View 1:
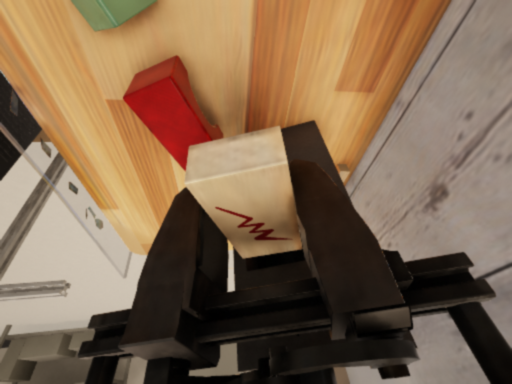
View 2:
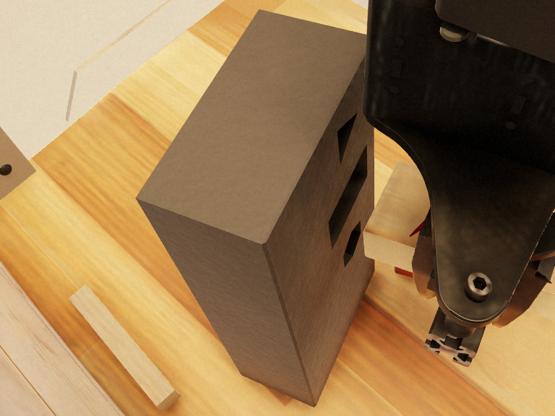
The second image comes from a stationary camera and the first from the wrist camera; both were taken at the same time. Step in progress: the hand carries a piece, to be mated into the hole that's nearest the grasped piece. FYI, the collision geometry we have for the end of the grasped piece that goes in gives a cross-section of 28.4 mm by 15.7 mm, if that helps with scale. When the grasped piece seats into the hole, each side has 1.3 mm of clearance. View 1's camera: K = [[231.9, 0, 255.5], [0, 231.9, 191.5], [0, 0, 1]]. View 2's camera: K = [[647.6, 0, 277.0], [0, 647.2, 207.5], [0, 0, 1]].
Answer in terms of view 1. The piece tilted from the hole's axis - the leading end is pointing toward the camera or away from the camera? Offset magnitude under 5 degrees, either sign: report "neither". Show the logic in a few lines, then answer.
If it were straight, the piece would be seen about 28° from end-on
It's seen about 25° from end-on
Its rear end leans 28 - 25 = 3° toward the camera, so its leading end points away from the camera
Final answer: neither
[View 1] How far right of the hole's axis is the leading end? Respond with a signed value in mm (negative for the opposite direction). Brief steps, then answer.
Leading end at (270, 239), hole at (274, 248)
Gap along the axis ≈ 10.5 mm
Pushed straight in, it lands at (274, 248)
Its miss has a component of 0.3 px right
Scale that way ≈ 1.93 px/mm
Offset = 0.3 / 1.93 = 0.2 mm
Final answer: 0.2
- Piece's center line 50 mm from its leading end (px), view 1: (244, 176)
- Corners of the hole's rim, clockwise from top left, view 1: (244, 238), (299, 227), (307, 259), (246, 271)
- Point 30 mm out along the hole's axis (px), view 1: (261, 219)
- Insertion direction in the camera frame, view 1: [0.24, 0.60, 0.76]
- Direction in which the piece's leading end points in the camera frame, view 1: [0.21, 0.56, 0.80]
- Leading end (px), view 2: (380, 207)
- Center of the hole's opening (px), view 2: (349, 197)
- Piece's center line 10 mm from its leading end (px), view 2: (410, 217)
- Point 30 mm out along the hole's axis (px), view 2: (441, 227)
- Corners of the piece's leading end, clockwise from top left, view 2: (396, 159), (397, 187), (364, 256), (361, 230)
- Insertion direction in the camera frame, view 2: [-0.89, -0.31, 0.32]
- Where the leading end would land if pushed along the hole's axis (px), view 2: (349, 197)
